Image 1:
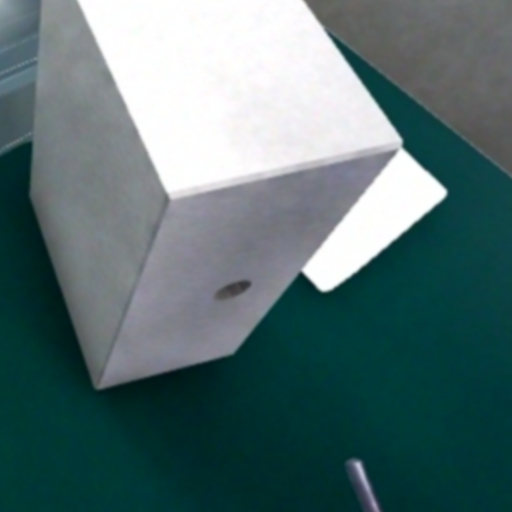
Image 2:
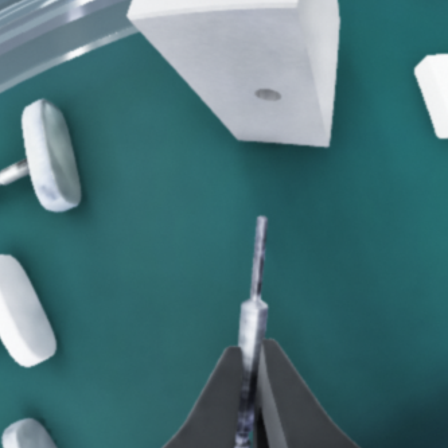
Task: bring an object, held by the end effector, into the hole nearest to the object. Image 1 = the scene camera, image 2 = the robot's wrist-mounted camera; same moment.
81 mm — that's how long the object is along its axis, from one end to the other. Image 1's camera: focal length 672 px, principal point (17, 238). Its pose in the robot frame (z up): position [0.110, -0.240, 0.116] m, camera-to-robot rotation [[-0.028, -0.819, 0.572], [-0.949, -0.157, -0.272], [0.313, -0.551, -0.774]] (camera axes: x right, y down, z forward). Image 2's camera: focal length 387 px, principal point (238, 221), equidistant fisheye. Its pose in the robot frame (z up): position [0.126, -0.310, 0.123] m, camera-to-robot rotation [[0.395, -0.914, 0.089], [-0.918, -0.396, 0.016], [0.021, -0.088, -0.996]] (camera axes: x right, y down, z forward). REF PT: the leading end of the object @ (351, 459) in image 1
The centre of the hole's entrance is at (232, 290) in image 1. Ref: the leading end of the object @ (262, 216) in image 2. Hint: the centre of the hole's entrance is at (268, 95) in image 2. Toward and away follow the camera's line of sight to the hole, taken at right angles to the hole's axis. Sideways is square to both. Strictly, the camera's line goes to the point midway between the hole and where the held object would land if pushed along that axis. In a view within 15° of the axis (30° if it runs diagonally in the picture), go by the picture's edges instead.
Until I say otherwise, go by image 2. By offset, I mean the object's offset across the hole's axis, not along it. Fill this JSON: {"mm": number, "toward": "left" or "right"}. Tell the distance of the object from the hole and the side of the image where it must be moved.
{"mm": 2.7, "toward": "left"}
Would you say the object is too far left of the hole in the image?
No
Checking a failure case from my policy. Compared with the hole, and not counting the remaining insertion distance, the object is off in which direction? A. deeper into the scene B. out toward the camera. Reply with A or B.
B
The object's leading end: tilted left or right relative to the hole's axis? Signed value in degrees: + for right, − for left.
-4
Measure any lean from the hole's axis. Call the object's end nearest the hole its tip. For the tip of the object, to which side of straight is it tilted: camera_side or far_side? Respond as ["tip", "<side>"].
["tip", "camera_side"]
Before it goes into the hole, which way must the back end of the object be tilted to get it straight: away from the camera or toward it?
The back end must be tilted 11° toward the camera.
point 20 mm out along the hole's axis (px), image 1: (290, 411)
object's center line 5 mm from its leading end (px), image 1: (367, 497)
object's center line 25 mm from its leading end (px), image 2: (252, 330)
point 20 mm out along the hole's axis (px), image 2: (255, 177)
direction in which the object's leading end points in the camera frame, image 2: [0.08, -0.99, -0.09]
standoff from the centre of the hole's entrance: 28.6 mm
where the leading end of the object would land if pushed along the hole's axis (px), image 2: (281, 89)
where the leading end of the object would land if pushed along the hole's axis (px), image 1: (259, 277)
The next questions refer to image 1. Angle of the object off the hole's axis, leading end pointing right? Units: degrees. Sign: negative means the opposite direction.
4
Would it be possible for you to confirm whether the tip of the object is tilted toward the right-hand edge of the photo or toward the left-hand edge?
It is tilted toward the right-hand edge.
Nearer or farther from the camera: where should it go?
farther
